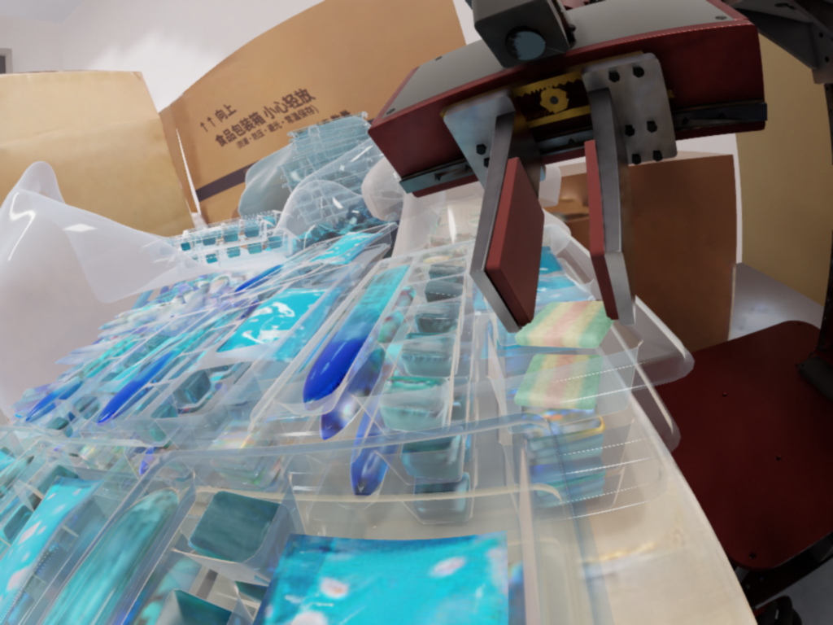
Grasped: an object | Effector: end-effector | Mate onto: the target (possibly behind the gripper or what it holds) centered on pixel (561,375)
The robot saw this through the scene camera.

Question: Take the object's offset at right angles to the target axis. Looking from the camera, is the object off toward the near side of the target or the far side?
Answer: Near side

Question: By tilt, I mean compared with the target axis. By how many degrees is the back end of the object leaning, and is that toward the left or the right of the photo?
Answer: 3.4°, toward the left.

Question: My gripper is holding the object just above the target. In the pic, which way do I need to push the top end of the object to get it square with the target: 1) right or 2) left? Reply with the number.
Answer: 1

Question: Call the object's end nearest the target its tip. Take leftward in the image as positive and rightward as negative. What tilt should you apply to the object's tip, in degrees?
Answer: 3.4°

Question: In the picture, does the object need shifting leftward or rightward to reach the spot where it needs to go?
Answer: It needs shifting leftward.

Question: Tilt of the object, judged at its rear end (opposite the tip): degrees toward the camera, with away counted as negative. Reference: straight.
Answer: -4.9°

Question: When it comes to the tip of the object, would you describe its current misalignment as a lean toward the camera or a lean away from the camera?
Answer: Toward

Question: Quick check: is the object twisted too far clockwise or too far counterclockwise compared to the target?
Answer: clockwise

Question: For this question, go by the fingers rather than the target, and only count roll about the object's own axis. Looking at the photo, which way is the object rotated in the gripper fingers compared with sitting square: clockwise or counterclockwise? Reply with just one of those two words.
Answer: clockwise

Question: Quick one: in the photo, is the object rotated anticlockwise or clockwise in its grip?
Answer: It's rotated clockwise in its grip.

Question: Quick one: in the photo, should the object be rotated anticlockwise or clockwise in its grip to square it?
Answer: It should be rotated anticlockwise in its grip.
